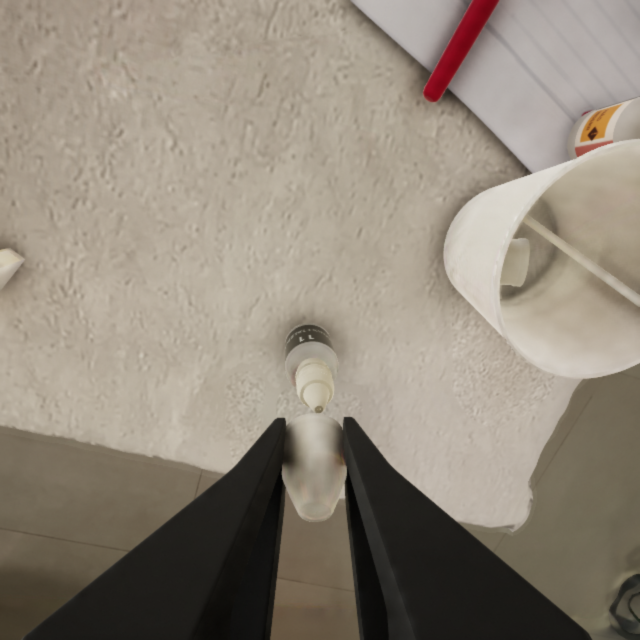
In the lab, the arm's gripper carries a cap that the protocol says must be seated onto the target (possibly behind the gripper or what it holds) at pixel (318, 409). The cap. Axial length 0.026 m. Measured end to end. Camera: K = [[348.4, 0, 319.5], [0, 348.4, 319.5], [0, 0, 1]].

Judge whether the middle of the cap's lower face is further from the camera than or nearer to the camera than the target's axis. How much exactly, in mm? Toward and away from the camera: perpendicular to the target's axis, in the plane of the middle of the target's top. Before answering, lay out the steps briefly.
Leading end at (313, 435), target at (318, 409)
Gap along the axis ≈ 3.8 mm
Pushed straight on, it lands at (312, 428)
Its miss has a component of 17.8 px further from the camera
Scale that way ≈ 2.61 px/mm
Offset = 17.8 / 2.61 = 6.8 mm
Answer: further, 6.8 mm
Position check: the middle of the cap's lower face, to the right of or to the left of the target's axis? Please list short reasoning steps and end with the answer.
Leading end at (313, 435), target at (318, 409)
Gap along the axis ≈ 3.8 mm
Pushed straight on, it lands at (312, 428)
Its miss has a component of 7.8 px to the left
Scale that way ≈ 3.06 px/mm
Offset = 7.8 / 3.06 = 2.5 mm
Answer: left
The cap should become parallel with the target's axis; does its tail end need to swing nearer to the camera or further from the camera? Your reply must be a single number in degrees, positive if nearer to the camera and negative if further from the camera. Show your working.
If it were straight, the cap would be seen about 37° from end-on
It's seen about 47° from end-on
Its tail end leans 47 - 37 = 10° further from the camera, so its leading end points nearer to the camera
Answer: 10
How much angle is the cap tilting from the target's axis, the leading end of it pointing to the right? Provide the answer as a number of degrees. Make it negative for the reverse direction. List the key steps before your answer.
Leading end at (313, 435)
20 mm back along its center line: (315, 492)
If it were straight, that would be at (316, 482)
The difference has a component of 2.6 px to the left
At about 3.74 px/mm, that's 2.6 / 3.74 = 0.7 mm
Its tail end leans asin(0.7 / 20) = 2° that way, so its leading end points to the right
Answer: 2
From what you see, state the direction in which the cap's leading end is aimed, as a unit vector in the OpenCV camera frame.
[-0.04, -0.48, 0.88]
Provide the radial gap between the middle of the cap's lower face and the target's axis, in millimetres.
7.3 mm
